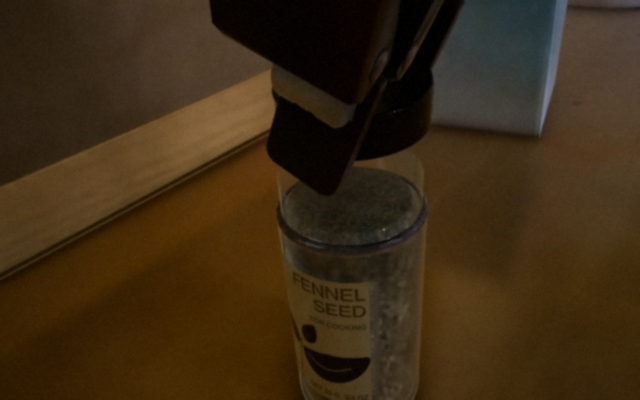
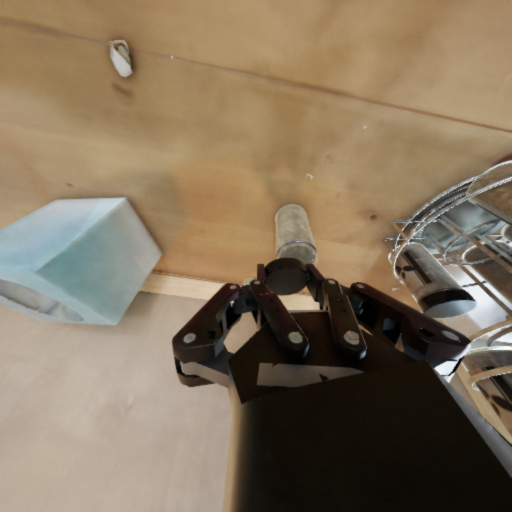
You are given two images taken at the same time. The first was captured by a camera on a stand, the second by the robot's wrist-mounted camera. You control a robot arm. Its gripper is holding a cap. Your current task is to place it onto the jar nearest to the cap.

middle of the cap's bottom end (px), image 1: (353, 118)
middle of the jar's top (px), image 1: (349, 169)
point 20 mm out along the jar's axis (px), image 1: (345, 100)
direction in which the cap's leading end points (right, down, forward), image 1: [0.09, 0.78, 0.61]
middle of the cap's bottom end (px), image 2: (283, 273)
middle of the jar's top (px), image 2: (297, 264)
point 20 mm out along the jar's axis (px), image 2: (299, 279)
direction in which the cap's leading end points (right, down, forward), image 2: [-0.02, -0.68, 0.73]
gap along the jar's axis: 0.009 m
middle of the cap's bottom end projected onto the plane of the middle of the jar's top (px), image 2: (283, 266)
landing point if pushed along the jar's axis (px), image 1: (354, 146)

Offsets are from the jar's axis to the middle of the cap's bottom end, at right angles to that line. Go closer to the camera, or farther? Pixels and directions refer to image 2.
Closer.

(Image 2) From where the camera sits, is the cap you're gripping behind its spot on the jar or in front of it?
Behind

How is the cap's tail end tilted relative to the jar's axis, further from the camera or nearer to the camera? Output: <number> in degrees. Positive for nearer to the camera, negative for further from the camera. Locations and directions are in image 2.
1
